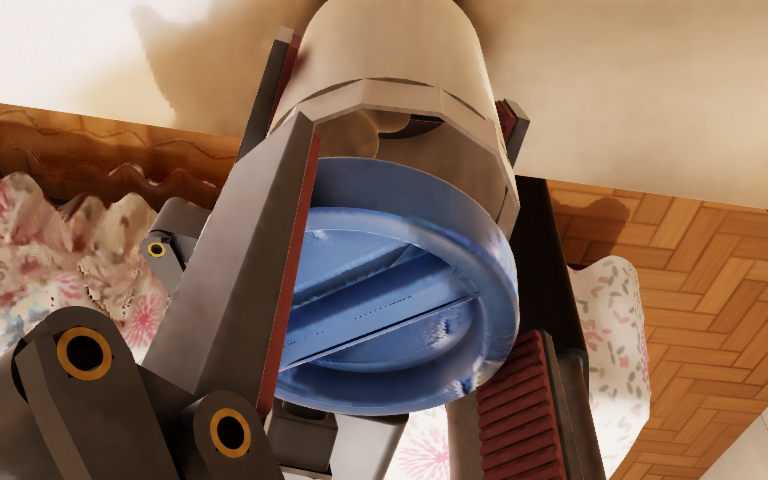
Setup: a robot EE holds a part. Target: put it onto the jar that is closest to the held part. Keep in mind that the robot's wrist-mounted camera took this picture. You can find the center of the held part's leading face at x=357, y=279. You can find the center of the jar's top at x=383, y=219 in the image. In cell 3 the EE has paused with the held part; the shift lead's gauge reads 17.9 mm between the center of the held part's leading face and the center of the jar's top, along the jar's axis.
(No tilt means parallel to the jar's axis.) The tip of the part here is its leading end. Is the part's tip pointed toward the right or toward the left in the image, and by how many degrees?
Toward the right, 2°

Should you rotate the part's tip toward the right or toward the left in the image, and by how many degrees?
Toward the left, 2°
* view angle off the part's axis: 49°
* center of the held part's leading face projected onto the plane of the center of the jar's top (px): x=361, y=236

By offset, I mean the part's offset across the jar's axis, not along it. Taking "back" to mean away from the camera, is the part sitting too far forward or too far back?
too far back

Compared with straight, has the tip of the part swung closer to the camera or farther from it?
closer

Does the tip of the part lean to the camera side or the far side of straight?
It leans to the camera side, by 2°.
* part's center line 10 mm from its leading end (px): x=353, y=307
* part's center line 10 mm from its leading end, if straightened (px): x=355, y=306
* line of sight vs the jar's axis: 41°
